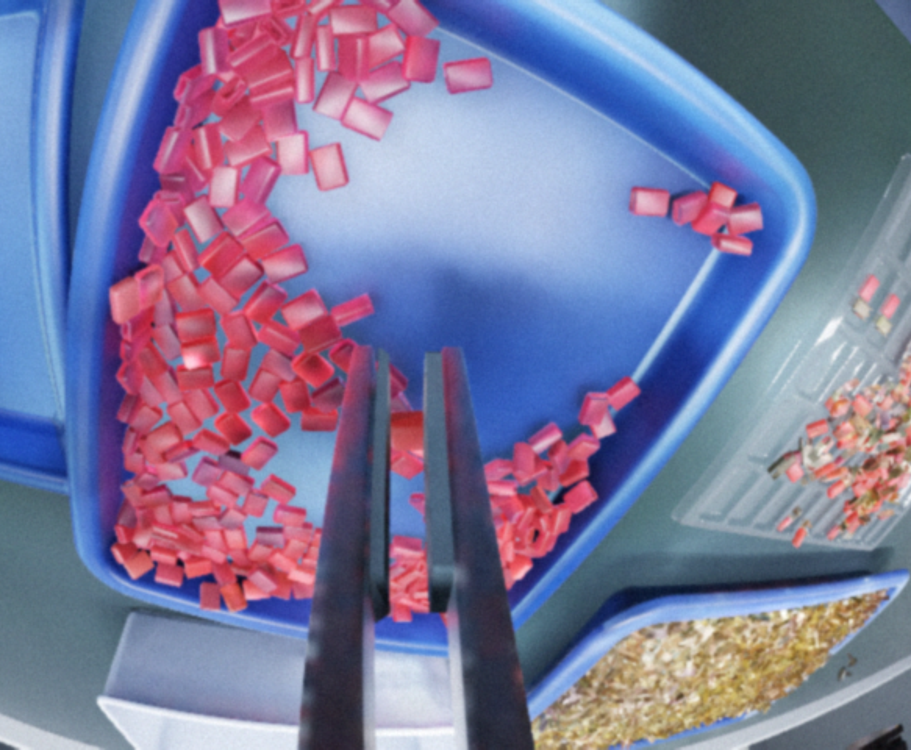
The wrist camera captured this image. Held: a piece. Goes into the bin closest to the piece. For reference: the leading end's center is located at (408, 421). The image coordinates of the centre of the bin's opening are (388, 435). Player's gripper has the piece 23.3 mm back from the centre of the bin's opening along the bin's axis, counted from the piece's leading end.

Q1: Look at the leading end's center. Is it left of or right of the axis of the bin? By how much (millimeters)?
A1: 5.2 mm right
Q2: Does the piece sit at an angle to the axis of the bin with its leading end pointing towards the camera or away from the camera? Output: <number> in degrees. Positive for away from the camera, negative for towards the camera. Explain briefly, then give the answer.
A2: If it were straight, the piece would be seen about 37° from end-on
It's seen about 61° from end-on
Its rear end leans 61 - 37 = 24° away from the camera, so its leading end points towards the camera
Final answer: -24
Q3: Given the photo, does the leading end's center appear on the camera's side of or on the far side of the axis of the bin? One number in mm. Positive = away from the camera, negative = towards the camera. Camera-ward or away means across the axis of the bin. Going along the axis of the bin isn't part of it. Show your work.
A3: Leading end at (408, 421), bin at (388, 435)
Gap along the axis ≈ 23.3 mm
Pushed straight in, it lands at (402, 366)
Its miss has a component of 67.5 px towards the camera
Scale that way ≈ 3.09 px/mm
Offset = 67.5 / 3.09 = 21.8 mm
Final answer: -21.8
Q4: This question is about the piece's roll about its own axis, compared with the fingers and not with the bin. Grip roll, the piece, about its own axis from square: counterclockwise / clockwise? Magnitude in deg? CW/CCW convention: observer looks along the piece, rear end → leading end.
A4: 2 deg counterclockwise
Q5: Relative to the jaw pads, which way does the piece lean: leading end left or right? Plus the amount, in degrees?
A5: 0 deg
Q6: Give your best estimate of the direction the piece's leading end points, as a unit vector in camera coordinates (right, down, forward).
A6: [-0.05, -0.83, 0.55]
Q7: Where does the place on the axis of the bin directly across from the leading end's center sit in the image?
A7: (392, 494)
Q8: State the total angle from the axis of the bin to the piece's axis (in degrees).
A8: 25
